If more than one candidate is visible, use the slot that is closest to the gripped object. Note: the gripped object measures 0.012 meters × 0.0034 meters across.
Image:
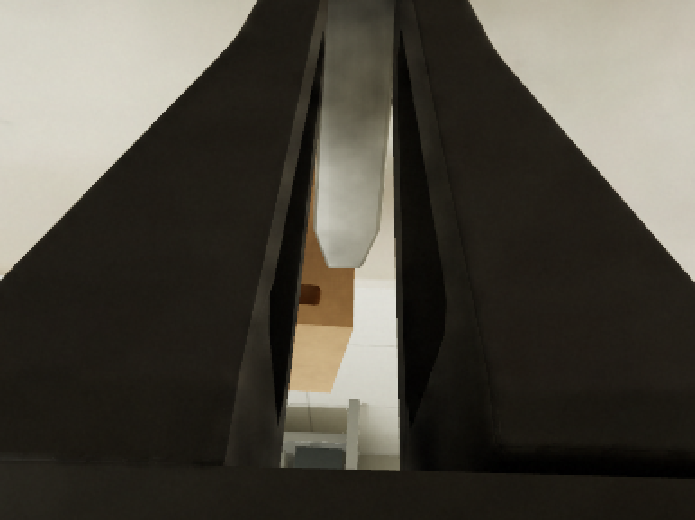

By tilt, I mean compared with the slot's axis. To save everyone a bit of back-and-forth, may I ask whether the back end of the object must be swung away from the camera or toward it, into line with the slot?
Toward

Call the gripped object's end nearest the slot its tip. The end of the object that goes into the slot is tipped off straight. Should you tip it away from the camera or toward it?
away

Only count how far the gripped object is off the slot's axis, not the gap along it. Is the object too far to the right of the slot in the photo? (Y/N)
Y

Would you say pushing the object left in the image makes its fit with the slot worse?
No

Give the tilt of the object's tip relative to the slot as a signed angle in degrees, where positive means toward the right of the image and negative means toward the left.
+8°

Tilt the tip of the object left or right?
Left

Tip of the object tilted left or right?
Right
